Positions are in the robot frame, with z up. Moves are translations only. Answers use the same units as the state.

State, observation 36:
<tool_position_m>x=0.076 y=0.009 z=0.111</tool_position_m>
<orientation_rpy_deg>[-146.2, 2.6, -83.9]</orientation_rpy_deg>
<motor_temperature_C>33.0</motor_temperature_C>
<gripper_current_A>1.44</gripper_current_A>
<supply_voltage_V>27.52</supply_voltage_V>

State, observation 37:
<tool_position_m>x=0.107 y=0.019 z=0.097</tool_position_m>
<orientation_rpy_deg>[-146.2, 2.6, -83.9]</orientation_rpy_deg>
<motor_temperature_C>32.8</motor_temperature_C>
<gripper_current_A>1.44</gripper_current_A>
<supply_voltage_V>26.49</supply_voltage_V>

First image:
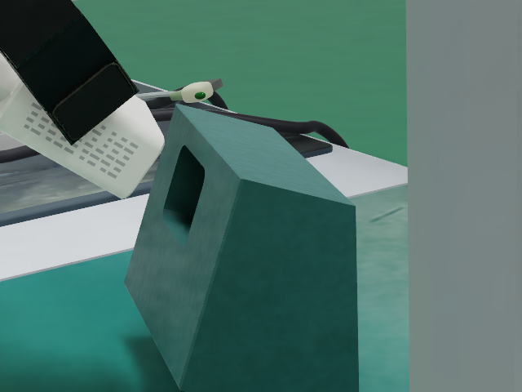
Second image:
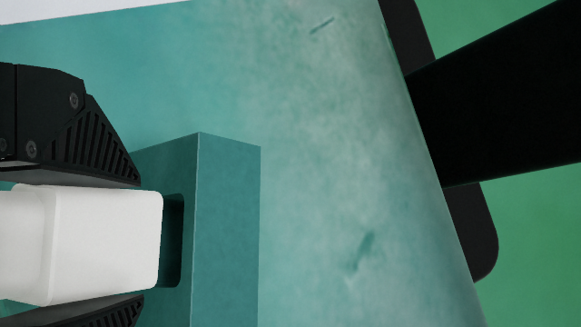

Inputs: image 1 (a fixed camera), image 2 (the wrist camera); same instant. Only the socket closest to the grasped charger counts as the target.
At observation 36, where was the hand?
x=0.076 y=0.009 z=0.111
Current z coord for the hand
0.097 m
